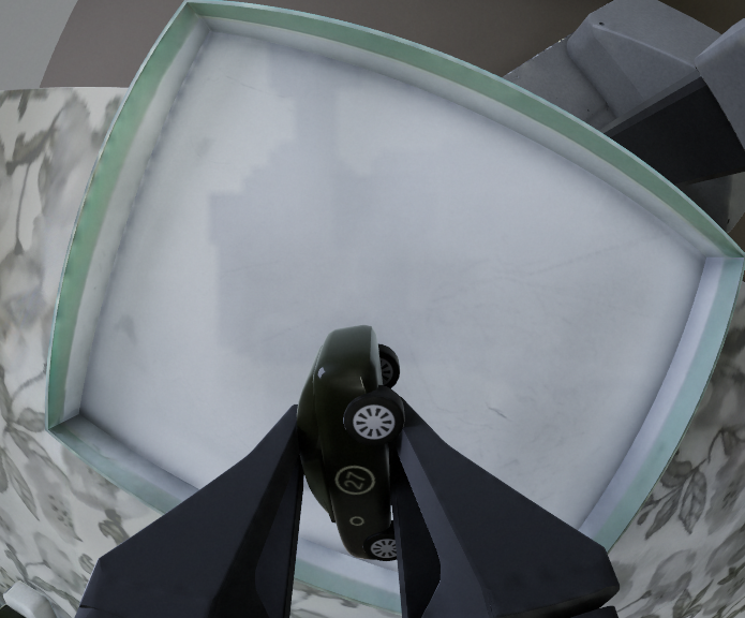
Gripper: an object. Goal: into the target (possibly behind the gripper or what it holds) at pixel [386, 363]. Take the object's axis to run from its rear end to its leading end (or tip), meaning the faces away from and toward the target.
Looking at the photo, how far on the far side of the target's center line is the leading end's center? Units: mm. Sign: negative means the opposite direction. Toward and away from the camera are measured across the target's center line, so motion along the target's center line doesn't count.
15
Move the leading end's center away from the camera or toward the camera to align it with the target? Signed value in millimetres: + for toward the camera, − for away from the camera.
15
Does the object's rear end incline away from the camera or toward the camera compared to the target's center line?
Away
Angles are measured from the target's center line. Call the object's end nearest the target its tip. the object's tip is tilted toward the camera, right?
yes
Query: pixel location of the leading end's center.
(373, 426)
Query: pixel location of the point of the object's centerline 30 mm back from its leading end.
(370, 491)
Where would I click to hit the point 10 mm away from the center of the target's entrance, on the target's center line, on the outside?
(386, 370)
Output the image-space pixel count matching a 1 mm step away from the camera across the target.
2.7
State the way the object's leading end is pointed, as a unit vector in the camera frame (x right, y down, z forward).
[0.11, -0.29, 0.95]
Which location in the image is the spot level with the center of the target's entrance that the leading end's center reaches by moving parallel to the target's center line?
(374, 401)
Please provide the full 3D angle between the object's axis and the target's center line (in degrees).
11 deg
